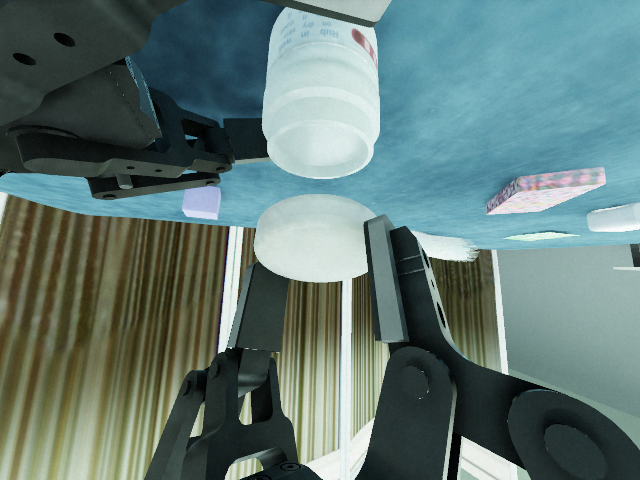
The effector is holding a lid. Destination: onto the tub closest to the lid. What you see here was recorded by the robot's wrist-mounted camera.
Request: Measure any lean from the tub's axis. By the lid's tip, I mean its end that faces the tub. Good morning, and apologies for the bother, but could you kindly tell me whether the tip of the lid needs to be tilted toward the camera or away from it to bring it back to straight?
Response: Toward
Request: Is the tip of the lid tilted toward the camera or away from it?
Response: away
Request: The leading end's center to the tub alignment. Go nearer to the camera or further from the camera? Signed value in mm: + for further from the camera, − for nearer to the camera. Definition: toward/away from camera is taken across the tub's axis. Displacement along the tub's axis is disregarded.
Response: -11.2
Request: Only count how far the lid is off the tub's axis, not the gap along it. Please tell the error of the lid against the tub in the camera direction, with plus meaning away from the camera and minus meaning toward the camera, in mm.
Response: +11.2 mm
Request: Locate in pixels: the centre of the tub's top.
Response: [320, 156]
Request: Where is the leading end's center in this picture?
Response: [319, 237]
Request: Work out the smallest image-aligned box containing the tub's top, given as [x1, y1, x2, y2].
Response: [266, 120, 372, 178]
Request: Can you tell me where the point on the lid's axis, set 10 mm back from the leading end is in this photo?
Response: [318, 256]
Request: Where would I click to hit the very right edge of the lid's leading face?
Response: [379, 238]
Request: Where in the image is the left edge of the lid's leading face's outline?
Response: [258, 235]
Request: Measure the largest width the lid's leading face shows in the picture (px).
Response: 124
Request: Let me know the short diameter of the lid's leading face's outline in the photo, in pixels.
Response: 70
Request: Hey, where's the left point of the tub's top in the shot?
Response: [268, 155]
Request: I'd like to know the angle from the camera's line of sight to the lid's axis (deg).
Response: 57
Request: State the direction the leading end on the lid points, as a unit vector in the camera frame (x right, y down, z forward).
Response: [0.02, -0.84, 0.54]
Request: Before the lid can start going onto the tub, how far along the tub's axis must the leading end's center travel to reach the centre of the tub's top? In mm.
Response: 32.9 mm
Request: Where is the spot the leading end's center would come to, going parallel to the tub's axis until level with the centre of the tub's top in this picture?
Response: [321, 169]
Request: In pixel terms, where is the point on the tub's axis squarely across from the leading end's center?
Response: [317, 232]
